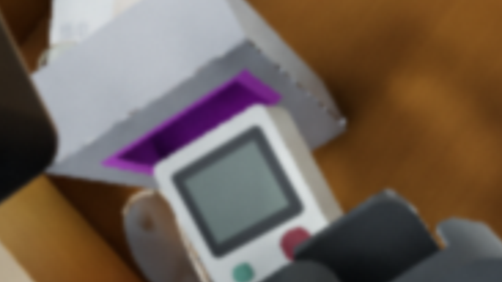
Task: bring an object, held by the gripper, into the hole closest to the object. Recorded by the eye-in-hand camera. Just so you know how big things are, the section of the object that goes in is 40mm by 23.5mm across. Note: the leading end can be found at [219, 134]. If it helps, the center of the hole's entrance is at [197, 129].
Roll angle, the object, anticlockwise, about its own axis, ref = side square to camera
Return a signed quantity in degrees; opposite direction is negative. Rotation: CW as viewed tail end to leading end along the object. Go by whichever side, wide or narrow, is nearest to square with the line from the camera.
20
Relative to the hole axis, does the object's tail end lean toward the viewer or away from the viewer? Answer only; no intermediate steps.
Away
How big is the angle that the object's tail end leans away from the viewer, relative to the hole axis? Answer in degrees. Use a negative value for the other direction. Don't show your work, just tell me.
11
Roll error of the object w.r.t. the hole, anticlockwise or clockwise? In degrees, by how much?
3° anticlockwise
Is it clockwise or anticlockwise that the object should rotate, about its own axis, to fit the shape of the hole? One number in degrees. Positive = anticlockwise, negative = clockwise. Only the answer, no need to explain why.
-3
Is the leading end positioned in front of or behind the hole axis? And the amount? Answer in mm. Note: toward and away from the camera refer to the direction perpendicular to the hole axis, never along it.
Can't tell exactly from this view: probably between 6.0 mm in front and 4.0 mm behind. A closer look or another angle would help.
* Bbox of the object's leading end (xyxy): [151, 101, 282, 167]
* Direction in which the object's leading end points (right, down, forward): [-0.48, -0.88, 0.03]
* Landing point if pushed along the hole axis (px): [211, 118]
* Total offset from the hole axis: 6.1 mm
